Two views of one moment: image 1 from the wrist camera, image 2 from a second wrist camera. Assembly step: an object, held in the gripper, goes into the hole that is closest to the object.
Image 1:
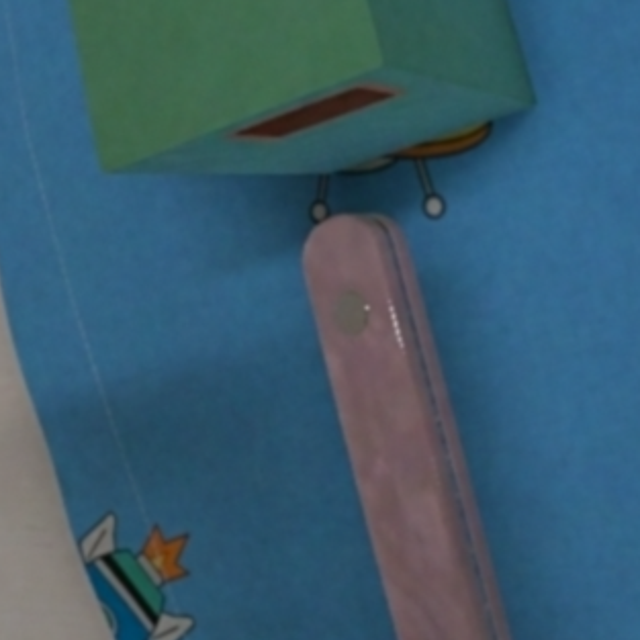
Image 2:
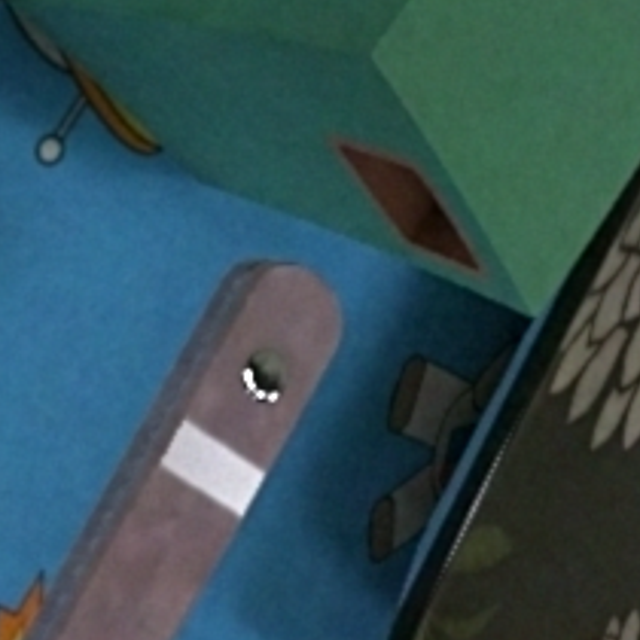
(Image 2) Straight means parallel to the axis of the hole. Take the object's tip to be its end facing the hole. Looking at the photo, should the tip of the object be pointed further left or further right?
It should be pointed further right.
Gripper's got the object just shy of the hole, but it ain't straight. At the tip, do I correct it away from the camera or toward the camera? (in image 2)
Toward
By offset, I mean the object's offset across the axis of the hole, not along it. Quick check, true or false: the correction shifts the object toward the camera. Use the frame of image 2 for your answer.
True
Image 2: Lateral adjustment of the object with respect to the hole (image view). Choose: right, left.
Right
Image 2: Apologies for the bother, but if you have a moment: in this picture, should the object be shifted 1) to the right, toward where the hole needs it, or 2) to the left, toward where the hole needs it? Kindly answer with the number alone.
1
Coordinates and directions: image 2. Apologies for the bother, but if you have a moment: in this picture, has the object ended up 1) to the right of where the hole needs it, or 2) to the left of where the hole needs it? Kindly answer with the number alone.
2
